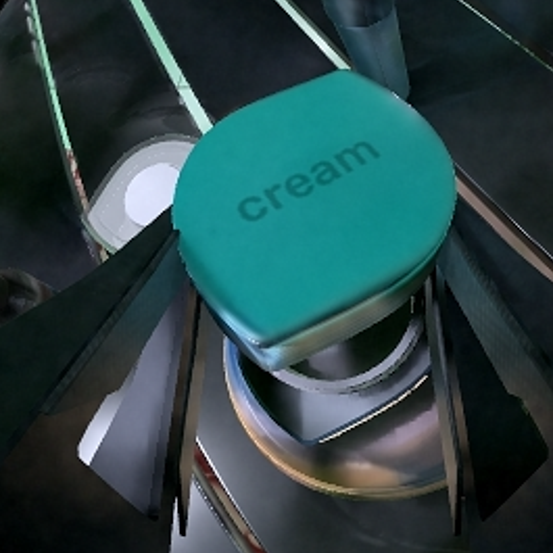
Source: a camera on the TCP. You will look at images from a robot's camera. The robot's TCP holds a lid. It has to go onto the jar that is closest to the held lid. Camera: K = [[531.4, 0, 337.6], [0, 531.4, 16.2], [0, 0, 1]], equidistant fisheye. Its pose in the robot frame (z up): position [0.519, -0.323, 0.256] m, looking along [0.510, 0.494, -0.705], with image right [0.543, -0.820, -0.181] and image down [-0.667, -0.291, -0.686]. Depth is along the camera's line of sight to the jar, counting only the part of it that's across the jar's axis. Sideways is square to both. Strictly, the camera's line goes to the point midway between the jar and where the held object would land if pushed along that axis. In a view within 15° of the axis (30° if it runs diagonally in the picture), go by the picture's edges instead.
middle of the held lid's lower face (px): [315, 224]
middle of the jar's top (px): [328, 300]
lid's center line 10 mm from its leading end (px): [313, 195]
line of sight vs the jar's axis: 18 degrees
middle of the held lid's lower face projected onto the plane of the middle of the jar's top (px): [322, 236]
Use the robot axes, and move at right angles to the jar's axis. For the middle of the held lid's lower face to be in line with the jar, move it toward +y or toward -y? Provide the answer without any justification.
-y
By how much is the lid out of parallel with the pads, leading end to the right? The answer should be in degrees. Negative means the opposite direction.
1
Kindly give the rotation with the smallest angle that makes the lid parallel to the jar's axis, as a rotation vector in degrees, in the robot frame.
[-3, -14, 0]
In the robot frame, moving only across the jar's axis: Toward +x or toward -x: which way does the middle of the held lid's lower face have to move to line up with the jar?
-x
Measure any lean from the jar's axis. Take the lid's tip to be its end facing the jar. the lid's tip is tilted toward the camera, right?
yes
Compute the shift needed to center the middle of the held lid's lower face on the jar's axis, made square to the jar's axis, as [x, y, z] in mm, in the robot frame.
[-10.6, -8.5, 0.0]
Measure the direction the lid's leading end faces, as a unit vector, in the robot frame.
[-0.24, 0.05, -0.97]
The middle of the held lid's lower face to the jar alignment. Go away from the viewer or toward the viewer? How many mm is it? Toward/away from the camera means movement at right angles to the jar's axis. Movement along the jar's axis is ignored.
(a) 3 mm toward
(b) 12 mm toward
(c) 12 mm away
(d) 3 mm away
b
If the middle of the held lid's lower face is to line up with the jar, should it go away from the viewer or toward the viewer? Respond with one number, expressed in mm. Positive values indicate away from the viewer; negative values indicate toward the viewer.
-12
